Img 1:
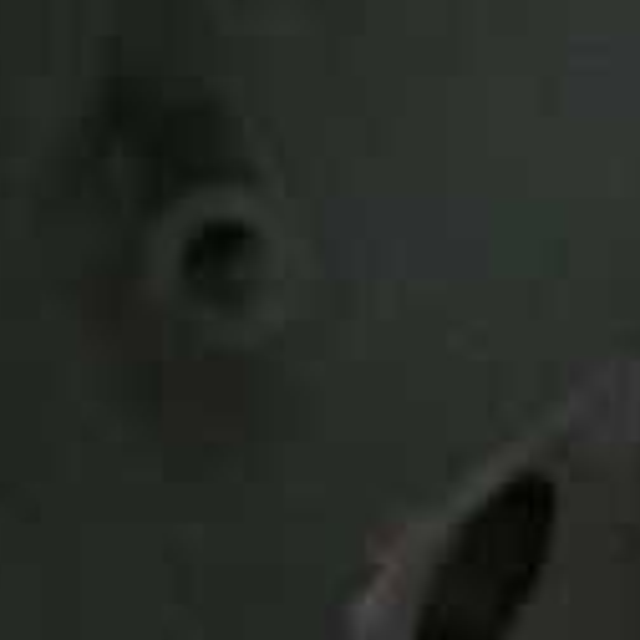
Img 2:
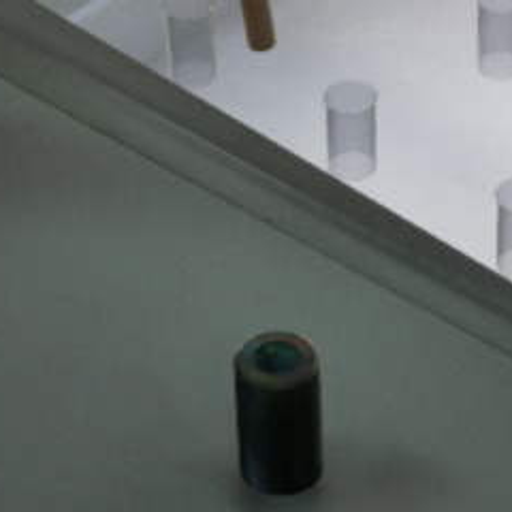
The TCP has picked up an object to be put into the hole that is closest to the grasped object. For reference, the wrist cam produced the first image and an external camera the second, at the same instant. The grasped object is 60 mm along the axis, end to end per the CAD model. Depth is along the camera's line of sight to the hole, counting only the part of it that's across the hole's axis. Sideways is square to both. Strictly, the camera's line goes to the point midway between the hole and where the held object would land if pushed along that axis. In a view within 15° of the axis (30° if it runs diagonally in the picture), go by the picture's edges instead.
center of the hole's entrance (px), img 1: (225, 265)
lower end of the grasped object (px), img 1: (390, 531)
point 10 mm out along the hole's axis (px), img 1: (257, 336)
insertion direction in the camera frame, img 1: [-0.17, -0.34, 0.92]
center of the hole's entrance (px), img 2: (276, 357)
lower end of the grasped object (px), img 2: (262, 46)
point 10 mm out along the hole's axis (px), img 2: (273, 275)
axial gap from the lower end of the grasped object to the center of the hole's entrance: 34.4 mm
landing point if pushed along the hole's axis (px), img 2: (276, 345)
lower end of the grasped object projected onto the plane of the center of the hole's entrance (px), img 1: (258, 252)
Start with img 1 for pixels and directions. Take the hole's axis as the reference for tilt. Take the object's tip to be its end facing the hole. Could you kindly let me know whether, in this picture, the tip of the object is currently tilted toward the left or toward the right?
The tip is tilted toward the left.
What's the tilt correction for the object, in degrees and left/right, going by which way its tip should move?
11° right
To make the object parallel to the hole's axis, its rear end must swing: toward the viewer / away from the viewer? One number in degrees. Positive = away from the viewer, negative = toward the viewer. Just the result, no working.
7
